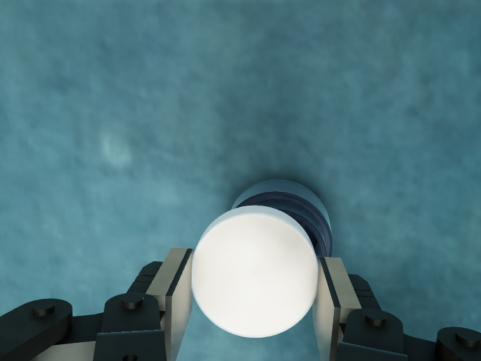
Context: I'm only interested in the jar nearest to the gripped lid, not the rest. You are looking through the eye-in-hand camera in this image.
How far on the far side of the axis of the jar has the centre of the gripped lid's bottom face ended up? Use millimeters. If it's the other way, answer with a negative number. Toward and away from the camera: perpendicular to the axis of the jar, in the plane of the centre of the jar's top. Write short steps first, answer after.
Leading end at (255, 264), jar at (274, 257)
Gap along the axis ≈ 10.6 mm
Pushed straight on, it lands at (257, 252)
Its miss has a component of 2.7 px closer to the camera
Scale that way ≈ 2.64 px/mm
Offset = 2.7 / 2.64 = 1.0 mm
Answer: -1.0
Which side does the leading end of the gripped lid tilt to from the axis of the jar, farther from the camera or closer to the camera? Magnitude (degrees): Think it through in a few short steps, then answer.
If it were straight, the gripped lid would be seen about 25° from end-on
It's seen about 17° from end-on
Its back end leans 25 - 17 = 8° closer to the camera, so its leading end points farther from the camera
Answer: 8° farther
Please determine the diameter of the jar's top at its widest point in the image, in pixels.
103
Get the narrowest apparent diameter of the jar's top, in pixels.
94
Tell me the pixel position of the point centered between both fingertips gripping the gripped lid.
(253, 288)
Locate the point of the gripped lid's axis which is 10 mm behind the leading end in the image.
(254, 274)
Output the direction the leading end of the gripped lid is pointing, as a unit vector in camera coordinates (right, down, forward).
[0.05, -0.14, 0.99]
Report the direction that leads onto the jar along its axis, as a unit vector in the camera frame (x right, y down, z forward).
[0.11, -0.26, 0.96]
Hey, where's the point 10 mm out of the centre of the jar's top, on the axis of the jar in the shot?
(273, 270)
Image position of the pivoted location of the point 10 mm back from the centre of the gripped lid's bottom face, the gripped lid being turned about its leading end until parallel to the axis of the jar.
(252, 278)
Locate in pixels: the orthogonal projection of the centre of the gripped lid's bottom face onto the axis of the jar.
(273, 270)
